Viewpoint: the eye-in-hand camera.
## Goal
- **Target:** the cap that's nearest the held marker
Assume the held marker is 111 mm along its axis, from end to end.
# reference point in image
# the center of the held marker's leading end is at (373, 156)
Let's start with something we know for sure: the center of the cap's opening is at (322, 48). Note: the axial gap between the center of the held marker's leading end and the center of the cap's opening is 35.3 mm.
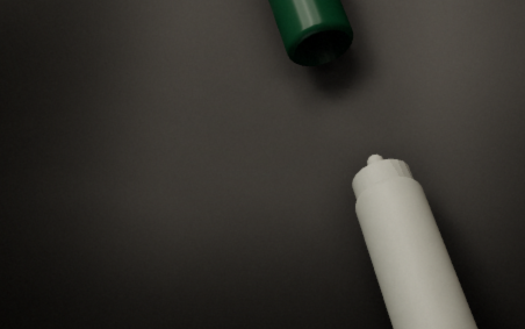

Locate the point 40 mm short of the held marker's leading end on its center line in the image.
(423, 297)

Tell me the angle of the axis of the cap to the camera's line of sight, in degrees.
58 degrees

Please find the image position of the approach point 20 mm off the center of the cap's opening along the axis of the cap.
(345, 109)

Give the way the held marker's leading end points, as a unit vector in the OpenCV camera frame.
[-0.26, -0.76, 0.60]

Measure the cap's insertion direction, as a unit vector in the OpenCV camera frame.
[-0.32, -0.85, 0.42]

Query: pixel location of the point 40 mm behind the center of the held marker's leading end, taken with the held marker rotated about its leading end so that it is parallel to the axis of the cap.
(431, 306)

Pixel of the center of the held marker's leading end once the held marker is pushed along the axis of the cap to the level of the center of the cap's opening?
(330, 44)

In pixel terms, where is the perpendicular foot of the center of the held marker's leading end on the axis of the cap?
(364, 160)

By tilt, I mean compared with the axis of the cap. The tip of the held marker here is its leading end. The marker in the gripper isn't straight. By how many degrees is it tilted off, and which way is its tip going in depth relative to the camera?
12°, tip away from the camera

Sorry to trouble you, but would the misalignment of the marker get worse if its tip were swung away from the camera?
Yes

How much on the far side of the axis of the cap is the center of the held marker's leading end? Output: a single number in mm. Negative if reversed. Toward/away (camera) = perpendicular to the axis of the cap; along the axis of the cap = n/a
0

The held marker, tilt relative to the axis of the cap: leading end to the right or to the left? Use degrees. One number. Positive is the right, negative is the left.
1

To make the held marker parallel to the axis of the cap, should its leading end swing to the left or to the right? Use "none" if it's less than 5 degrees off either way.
none

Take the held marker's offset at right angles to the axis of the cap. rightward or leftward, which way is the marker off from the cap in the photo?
rightward

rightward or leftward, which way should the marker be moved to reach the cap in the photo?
leftward
